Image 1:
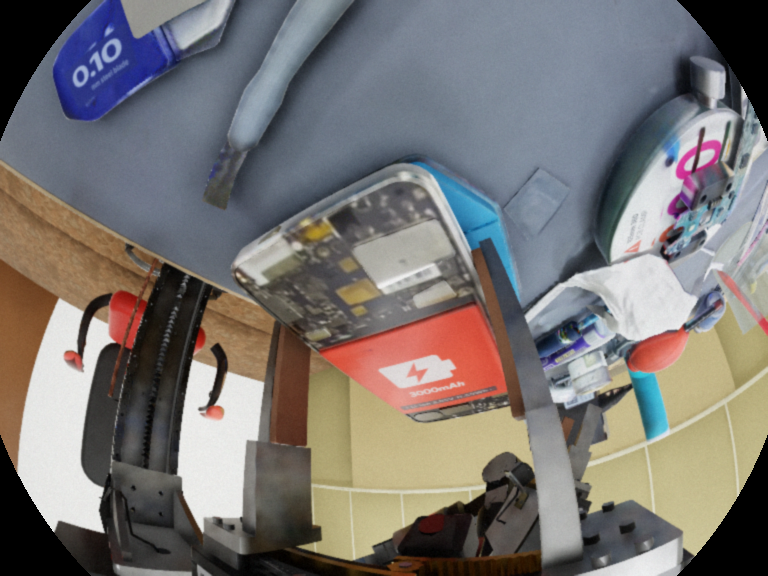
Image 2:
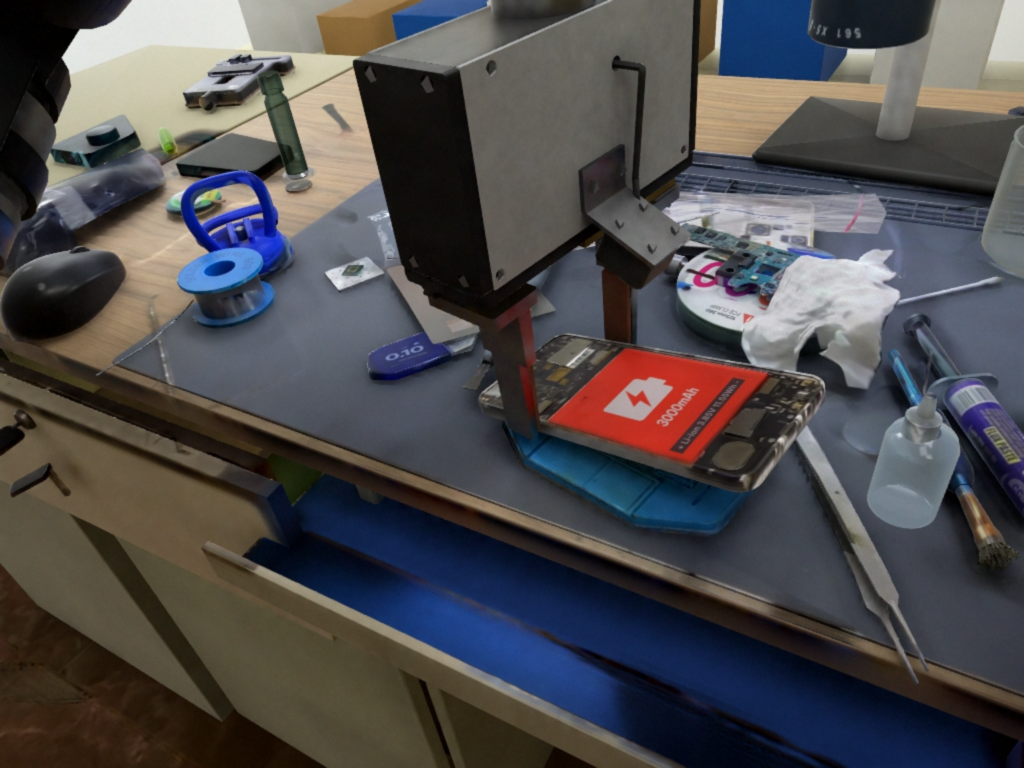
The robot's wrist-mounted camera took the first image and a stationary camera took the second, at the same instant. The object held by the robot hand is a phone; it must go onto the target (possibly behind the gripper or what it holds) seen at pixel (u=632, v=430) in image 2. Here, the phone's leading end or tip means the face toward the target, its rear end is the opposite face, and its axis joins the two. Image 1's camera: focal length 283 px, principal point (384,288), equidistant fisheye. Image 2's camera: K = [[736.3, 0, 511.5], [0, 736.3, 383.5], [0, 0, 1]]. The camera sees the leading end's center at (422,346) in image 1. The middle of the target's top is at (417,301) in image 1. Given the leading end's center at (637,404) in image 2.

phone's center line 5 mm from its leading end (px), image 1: (422,356)
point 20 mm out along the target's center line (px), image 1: (422,341)
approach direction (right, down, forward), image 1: [-0.06, -0.82, 0.57]
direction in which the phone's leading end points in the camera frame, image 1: [0.06, -0.71, 0.71]
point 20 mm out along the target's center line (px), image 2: (632,399)
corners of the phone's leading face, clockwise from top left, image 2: (476,413), (562,341), (832,393), (751,499)
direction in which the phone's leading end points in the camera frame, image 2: [0.27, 0.82, 0.50]
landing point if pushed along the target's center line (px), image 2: (637,435)
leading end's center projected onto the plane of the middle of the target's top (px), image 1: (416,306)
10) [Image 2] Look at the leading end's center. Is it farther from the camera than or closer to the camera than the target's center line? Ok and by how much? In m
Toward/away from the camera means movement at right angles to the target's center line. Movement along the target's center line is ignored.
closer, 0.0039 m
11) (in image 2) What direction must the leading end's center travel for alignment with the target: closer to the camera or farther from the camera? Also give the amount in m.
farther, 0.0039 m
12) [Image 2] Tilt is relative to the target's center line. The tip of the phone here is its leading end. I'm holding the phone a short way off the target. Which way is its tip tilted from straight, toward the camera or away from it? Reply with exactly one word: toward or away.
toward
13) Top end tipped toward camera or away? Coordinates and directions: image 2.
away
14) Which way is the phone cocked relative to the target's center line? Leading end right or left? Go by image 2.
right
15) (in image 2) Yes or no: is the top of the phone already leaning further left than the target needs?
yes
